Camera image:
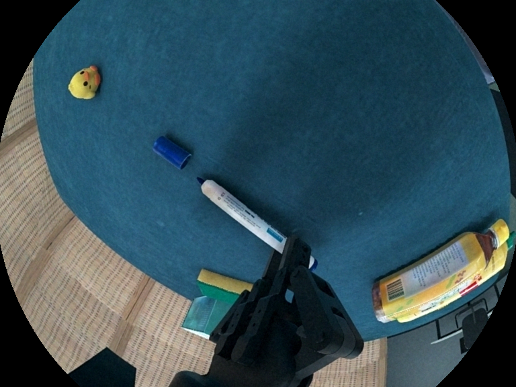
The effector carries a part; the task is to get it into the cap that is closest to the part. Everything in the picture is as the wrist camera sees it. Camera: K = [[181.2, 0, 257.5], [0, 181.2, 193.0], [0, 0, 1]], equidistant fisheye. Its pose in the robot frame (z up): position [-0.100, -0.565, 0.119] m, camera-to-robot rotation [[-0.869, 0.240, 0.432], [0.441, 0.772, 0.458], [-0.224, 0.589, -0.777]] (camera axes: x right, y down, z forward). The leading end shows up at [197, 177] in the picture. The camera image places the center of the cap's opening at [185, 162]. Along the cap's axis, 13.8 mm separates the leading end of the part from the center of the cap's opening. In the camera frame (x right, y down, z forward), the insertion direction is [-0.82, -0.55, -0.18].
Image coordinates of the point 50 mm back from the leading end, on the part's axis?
[243, 215]
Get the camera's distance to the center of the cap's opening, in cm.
14.9 cm
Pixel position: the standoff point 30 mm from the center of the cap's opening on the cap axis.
[216, 182]
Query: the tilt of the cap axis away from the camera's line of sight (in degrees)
76 degrees
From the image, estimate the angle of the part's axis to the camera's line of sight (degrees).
77 degrees
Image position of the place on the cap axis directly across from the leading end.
[199, 171]
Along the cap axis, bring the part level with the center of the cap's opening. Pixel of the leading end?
[183, 168]
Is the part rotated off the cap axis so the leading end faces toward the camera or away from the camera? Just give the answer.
away
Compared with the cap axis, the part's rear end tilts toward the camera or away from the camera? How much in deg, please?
toward, 5 degrees
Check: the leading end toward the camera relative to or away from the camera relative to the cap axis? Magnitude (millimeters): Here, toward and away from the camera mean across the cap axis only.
Unclear from this view: somewhere between 2.0 mm away and 17.0 mm away. A closer look or another angle would help.
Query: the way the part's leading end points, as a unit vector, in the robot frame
[0.49, -0.86, -0.13]
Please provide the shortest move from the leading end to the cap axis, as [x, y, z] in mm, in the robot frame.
[-7.8, -4.5, 1.8]
